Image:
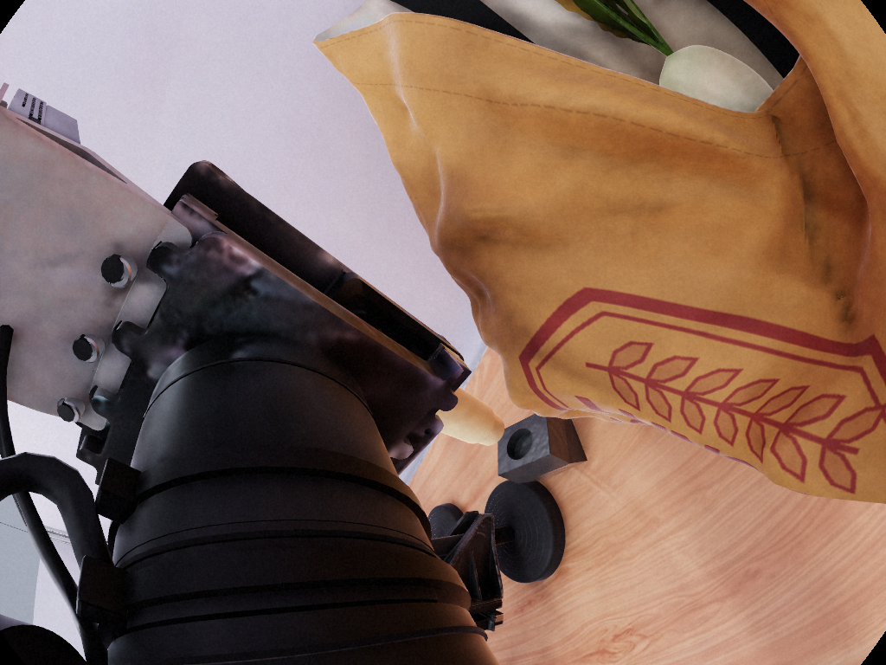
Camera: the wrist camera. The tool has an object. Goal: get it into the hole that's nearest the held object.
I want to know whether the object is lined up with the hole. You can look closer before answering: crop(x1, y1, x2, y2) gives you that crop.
crop(410, 360, 580, 530)
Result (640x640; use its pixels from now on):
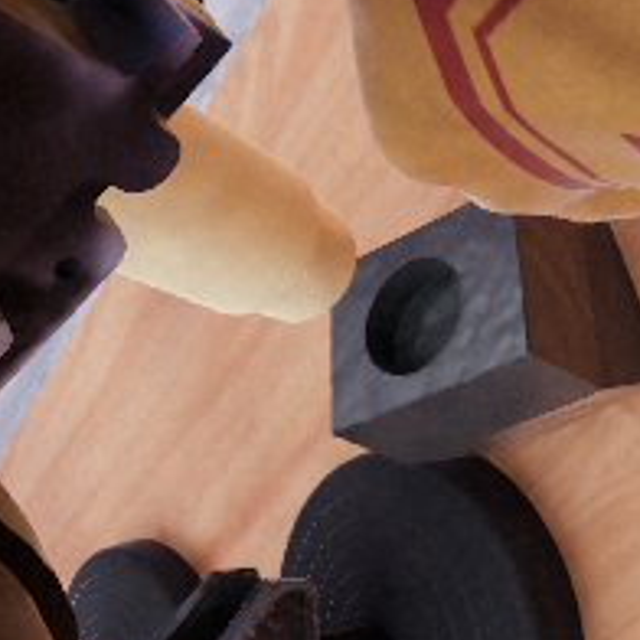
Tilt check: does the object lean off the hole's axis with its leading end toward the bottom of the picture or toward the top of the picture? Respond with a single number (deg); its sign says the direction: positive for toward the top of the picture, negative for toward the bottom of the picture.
1
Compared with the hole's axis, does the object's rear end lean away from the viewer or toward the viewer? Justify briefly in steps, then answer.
Leading end at x=305, y=263
30 mm back along its center line: x=223, y=223
If it were straight, that would be at x=197, y=206
The difference has a component of 25.5 px toward the viewer
At about 2.95 px/mm, that's 25.5 / 2.95 = 8.6 mm
Its rear end leans asin(8.6 / 30) = 17° that way, so its leading end points away from the viewer
Final answer: toward
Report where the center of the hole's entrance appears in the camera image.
x=412, y=315
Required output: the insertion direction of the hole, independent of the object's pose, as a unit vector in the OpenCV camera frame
[0.76, 0.51, 0.41]
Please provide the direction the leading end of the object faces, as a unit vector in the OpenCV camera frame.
[0.61, 0.45, 0.66]
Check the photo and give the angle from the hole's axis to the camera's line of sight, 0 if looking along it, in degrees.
47
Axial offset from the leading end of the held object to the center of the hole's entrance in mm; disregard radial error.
31.9 mm
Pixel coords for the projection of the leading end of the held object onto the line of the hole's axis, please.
x=312, y=263
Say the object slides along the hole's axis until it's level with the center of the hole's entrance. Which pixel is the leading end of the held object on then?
x=405, y=315
